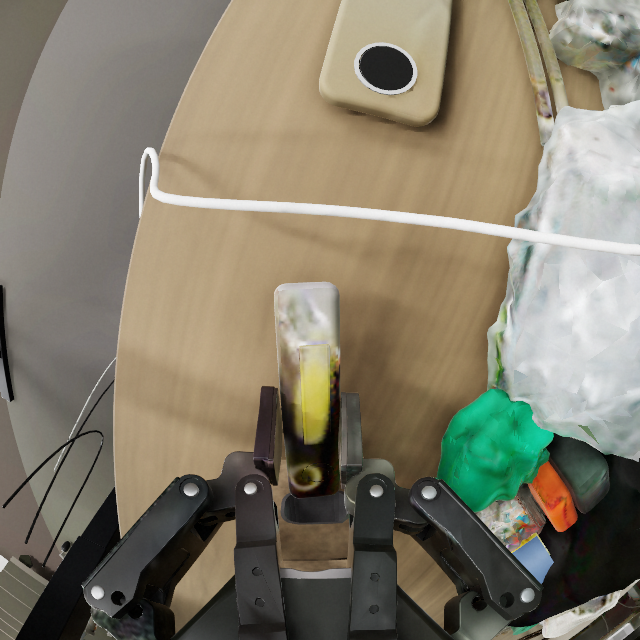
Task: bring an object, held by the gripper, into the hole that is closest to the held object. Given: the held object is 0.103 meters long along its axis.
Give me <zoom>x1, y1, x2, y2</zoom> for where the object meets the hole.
<zoom>220, 270, 520, 570</zoom>
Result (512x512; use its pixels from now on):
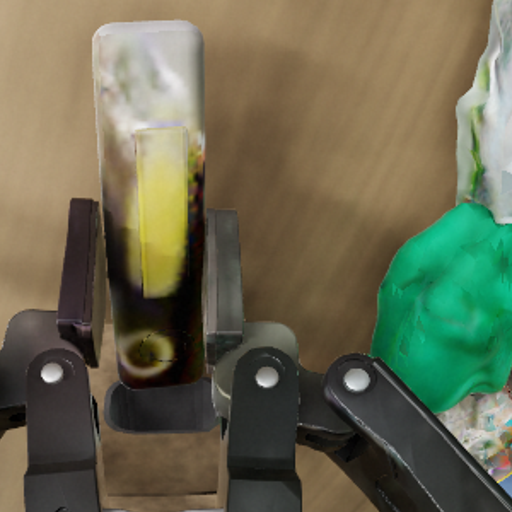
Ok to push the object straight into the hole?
Not yet. Shift the object 9.2 mm closer to the camera. Then guide it straight in.
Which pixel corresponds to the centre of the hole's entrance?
(163, 404)
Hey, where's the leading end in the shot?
(161, 377)
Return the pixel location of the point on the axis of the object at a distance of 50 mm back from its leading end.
(154, 234)
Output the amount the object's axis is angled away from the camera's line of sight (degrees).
46°
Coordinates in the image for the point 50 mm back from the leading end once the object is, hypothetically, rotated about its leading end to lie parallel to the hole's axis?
(152, 236)
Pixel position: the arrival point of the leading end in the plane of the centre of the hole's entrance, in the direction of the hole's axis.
(161, 382)
